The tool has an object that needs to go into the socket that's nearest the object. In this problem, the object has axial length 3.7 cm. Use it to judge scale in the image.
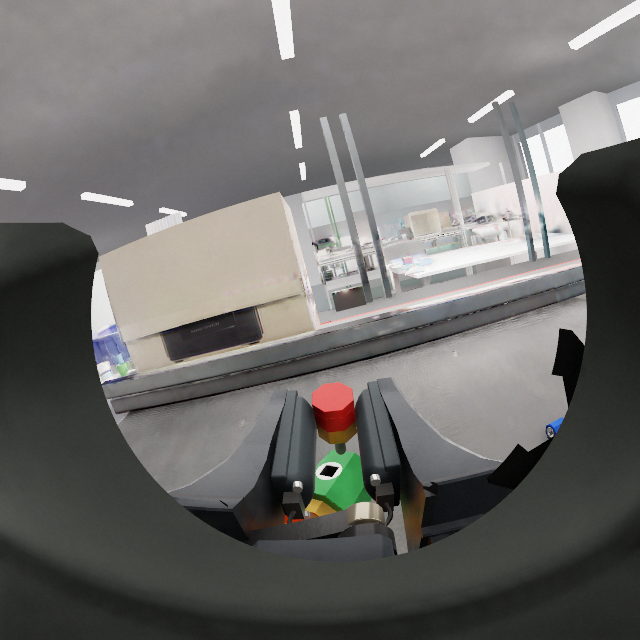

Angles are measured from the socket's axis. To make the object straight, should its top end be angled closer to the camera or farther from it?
It should be angled farther from the camera.

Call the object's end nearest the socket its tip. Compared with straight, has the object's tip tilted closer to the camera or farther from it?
Farther from the camera.

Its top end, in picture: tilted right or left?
right

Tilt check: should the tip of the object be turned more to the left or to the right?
right

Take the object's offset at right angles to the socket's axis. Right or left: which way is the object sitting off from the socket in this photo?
right

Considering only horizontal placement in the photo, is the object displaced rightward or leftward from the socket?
It's displaced rightward.

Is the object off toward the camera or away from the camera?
toward the camera
